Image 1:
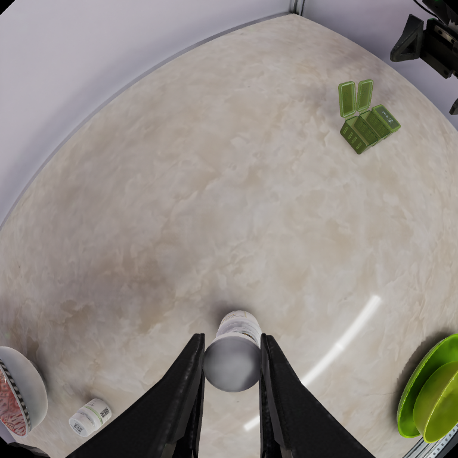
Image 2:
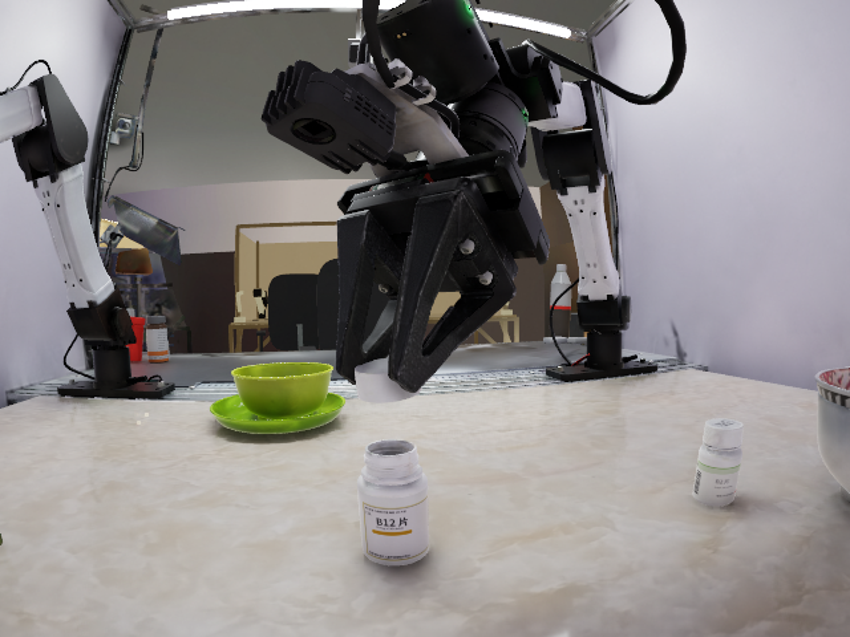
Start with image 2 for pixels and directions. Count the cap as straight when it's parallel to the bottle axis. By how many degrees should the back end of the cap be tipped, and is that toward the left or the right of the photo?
5°, toward the right.
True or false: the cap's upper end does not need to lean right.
false
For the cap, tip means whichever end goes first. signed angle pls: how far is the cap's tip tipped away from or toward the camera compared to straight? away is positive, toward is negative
+5°
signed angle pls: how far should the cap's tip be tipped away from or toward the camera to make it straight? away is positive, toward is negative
-5°
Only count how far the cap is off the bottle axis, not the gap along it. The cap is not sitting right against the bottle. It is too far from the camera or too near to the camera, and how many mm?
Too near to the camera, by 4.9 mm.
